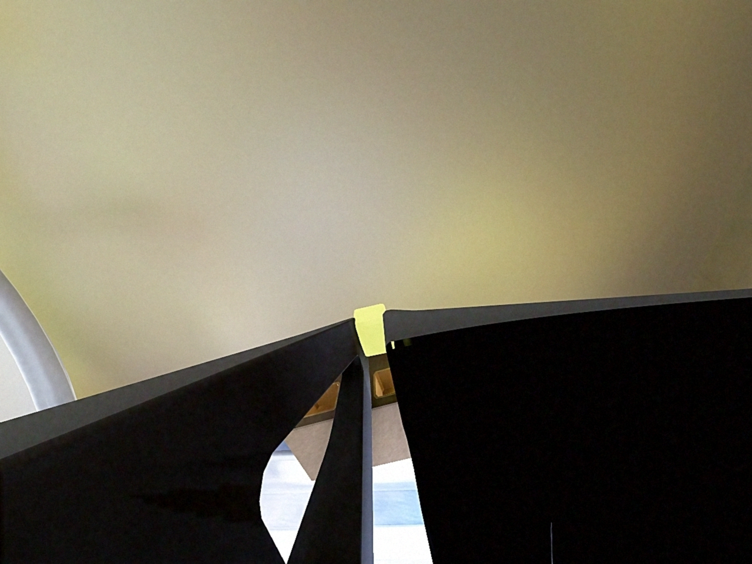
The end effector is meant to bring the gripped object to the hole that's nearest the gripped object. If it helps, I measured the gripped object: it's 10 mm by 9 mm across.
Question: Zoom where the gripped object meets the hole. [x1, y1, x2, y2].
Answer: [340, 300, 490, 450]
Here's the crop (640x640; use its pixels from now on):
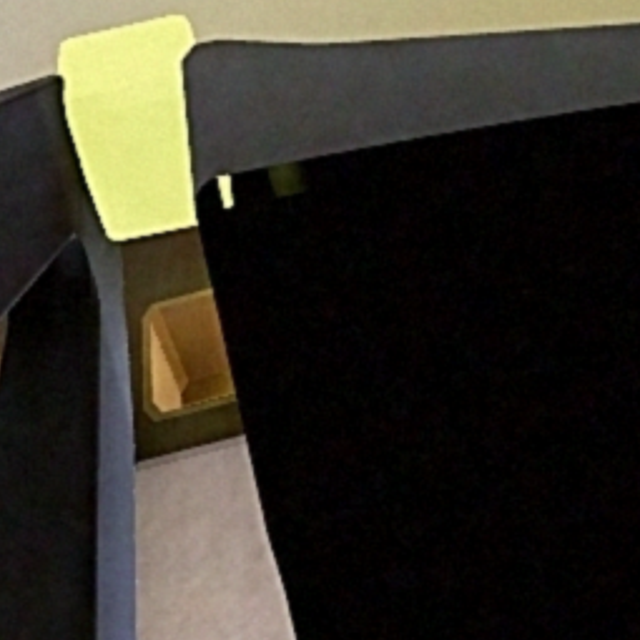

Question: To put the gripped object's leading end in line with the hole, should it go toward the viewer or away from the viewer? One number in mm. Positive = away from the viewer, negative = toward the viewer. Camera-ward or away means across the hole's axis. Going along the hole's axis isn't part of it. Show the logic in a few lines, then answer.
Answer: Leading end at (169, 194), hole at (223, 340)
Gap along the axis ≈ 11.4 mm
Pushed straight in, it lands at (211, 304)
Its miss has a component of 38.2 px away from the viewer
Scale that way ≈ 8.92 px/mm
Offset = 38.2 / 8.92 = 4.3 mm
Final answer: -4.3

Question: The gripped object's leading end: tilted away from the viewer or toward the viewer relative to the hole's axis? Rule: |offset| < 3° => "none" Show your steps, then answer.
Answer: If it were straight, the gripped object would be seen about 55° from end-on
It's seen about 46° from end-on
Its back end leans 55 - 46 = 9° toward the viewer, so its leading end points away from the viewer
Final answer: Away
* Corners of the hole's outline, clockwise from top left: (150, 310), (286, 273), (307, 374), (152, 415)
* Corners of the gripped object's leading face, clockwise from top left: (108, 165), (227, 141), (236, 225), (106, 251)
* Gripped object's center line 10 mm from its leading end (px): (135, 98)
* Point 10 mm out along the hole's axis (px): (185, 241)
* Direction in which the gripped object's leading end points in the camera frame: [0.26, 0.83, 0.50]
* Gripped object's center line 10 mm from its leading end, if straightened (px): (128, 88)
